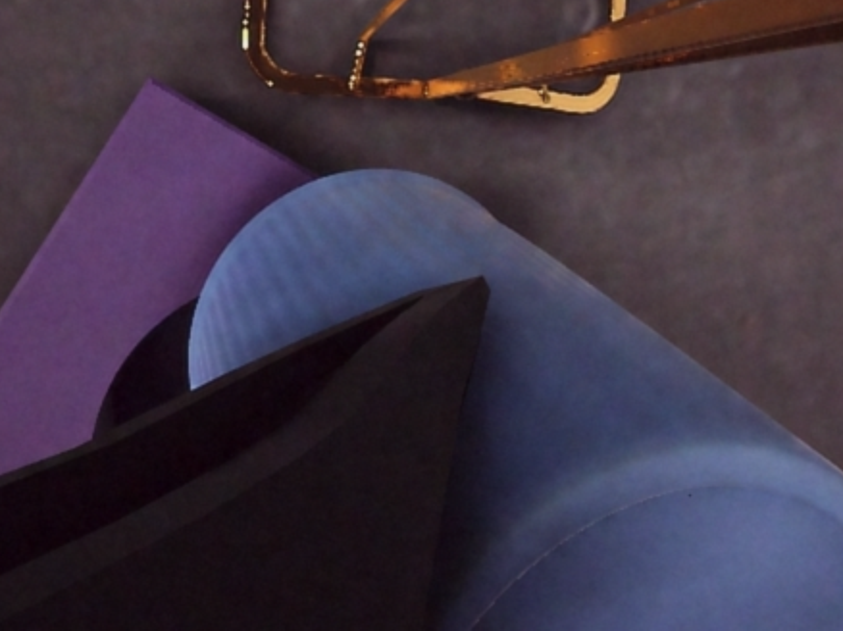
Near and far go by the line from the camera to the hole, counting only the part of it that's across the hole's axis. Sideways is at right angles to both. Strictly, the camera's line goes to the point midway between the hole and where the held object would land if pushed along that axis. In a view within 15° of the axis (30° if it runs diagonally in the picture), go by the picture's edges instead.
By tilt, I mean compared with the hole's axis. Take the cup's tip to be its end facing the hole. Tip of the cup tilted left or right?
Right
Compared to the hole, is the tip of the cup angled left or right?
Right.
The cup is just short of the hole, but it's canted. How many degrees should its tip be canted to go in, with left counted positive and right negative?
+2°
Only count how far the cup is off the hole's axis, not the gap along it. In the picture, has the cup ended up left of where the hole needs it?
No
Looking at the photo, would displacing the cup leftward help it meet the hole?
Yes
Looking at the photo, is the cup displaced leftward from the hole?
No
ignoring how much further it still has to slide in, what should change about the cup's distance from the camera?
make it farther
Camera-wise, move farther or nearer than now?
Farther
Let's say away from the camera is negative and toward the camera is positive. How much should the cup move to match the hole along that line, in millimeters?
-16.1 mm
